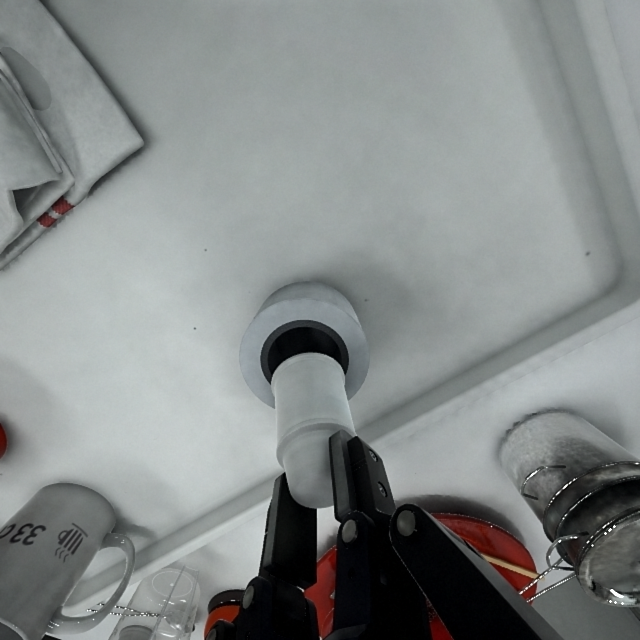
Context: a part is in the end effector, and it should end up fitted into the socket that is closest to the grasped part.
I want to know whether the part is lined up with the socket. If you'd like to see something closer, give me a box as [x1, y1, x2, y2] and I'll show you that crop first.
[210, 290, 470, 550]
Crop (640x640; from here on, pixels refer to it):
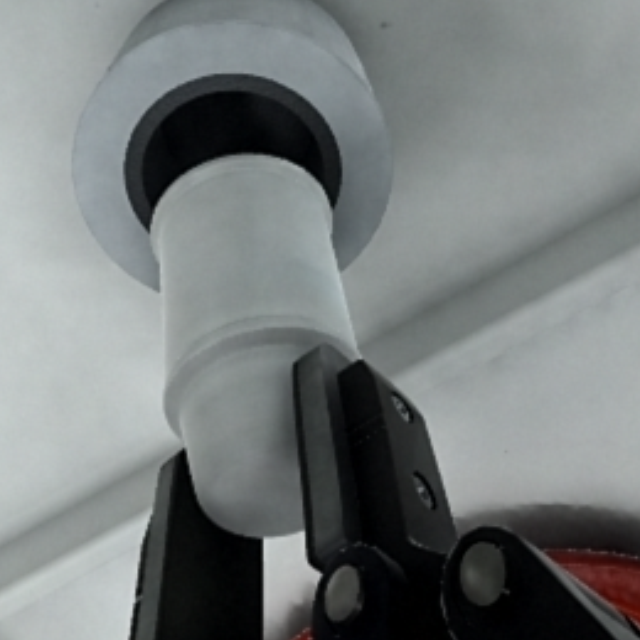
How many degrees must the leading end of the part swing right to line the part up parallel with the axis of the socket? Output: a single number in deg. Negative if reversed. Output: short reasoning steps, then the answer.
Leading end at (242, 226)
50 mm back along its center line: (266, 400)
If it were straight, that would be at (236, 366)
The difference has a component of 33.3 px right
At about 5.24 px/mm, that's 33.3 / 5.24 = 6.4 mm
Its rear end leans asin(6.4 / 50) = 7° that way, so its leading end points left
Answer: 7
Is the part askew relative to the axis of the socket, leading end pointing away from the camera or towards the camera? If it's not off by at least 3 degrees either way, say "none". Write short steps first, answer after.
If it were straight, the part would be seen about 31° from end-on
It's seen about 42° from end-on
Its rear end leans 42 - 31 = 11° away from the camera, so its leading end points towards the camera
Answer: Towards
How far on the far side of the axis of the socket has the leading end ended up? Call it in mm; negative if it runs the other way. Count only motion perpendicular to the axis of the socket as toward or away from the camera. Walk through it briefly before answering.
Leading end at (242, 226), socket at (233, 176)
Gap along the axis ≈ 7.9 mm
Pushed straight in, it lands at (242, 211)
Its miss has a component of 34.3 px away from the camera
Scale that way ≈ 3.4 px/mm
Offset = 34.3 / 3.4 = 10.1 mm
Answer: 10.1
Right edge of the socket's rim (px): (324, 180)
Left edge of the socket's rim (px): (141, 171)
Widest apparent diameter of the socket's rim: 183 px
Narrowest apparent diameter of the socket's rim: 164 px
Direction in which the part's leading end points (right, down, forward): [-0.13, -0.49, 0.86]
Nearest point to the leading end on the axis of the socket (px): (232, 190)
